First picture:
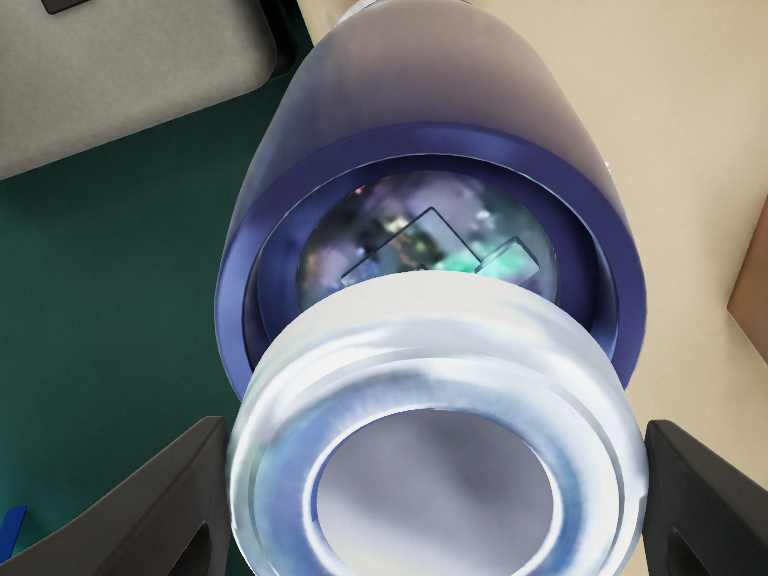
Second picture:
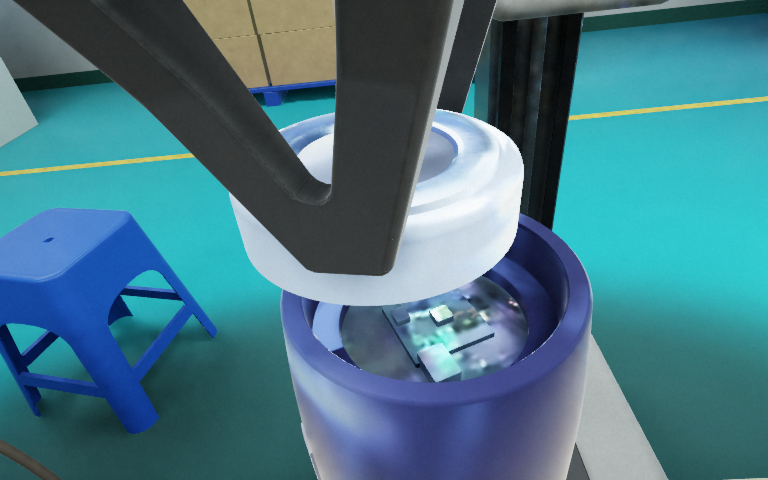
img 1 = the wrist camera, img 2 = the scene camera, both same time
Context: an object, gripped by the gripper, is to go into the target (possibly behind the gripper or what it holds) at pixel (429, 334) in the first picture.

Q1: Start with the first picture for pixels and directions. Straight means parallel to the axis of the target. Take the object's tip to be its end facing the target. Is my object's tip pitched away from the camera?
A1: Yes.
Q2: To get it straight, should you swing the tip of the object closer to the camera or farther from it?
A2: closer
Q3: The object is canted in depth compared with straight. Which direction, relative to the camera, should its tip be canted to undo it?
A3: Toward the camera
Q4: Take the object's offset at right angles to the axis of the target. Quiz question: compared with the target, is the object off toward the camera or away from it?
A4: Away from it
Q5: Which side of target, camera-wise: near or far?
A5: Far.
